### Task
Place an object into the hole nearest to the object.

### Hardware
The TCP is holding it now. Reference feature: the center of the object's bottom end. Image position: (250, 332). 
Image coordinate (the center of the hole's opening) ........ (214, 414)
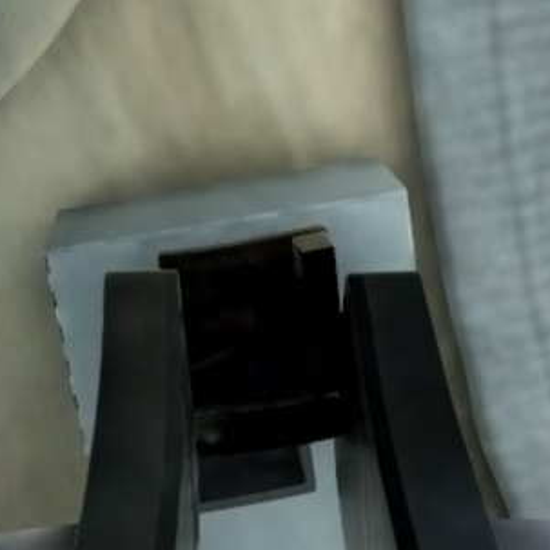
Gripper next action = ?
Move the object 5 mm to the left and 15 mm away from the viewer. Then guide it straight in.
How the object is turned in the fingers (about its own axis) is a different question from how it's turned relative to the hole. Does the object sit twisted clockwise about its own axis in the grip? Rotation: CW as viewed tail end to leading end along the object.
no
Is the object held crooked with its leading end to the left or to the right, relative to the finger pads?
left
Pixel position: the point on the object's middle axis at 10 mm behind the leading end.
(260, 373)
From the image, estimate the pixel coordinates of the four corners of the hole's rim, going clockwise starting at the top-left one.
(118, 341), (280, 313), (306, 484), (152, 512)
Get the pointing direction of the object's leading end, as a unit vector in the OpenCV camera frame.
[-0.10, -0.23, 0.97]
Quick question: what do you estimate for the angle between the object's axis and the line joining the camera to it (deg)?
23
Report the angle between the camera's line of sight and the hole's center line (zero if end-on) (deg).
27
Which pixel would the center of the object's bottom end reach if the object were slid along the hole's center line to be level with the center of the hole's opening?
(241, 289)
